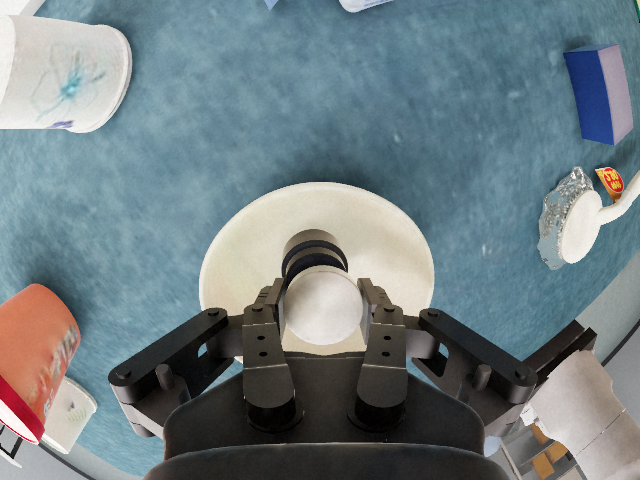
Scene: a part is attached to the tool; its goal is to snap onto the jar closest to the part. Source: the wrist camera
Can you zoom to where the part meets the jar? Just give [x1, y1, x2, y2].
[250, 250, 370, 370]
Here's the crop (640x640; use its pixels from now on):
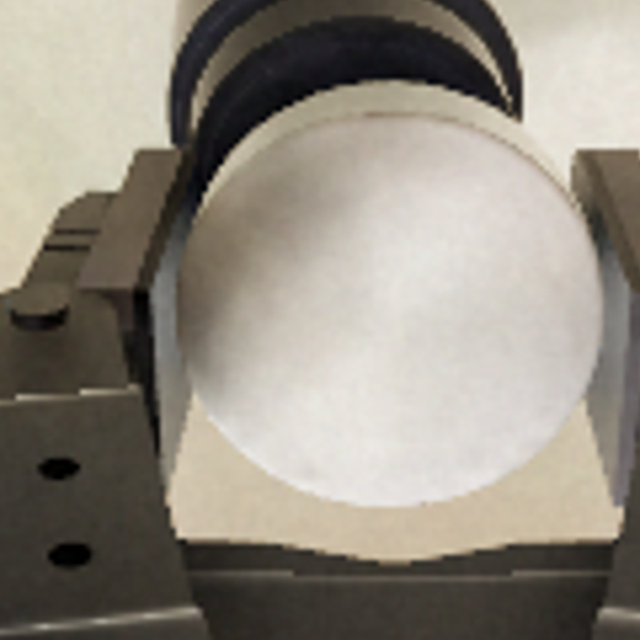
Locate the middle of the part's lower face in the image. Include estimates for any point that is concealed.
(389, 274)
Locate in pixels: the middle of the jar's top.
(357, 174)
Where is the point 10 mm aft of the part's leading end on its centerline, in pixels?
(390, 311)
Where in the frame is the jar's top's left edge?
(194, 202)
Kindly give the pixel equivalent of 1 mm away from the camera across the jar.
8.1
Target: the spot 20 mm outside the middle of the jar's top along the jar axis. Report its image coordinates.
(377, 289)
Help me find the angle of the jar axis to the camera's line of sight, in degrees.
33°
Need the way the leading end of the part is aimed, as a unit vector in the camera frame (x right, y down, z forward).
[0.00, -0.14, 0.99]
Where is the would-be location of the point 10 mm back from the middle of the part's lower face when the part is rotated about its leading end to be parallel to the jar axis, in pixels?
(400, 335)
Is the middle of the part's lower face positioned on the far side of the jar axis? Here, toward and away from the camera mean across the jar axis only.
Yes
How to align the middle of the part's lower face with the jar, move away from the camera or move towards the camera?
Towards
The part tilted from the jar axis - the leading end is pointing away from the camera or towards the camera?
Away
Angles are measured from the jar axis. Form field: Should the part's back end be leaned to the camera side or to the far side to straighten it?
The back end should be leaned 16° to the far side.
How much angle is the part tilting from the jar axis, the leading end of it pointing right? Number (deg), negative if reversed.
+3
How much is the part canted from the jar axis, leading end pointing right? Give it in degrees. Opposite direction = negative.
+3
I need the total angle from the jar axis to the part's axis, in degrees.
16°
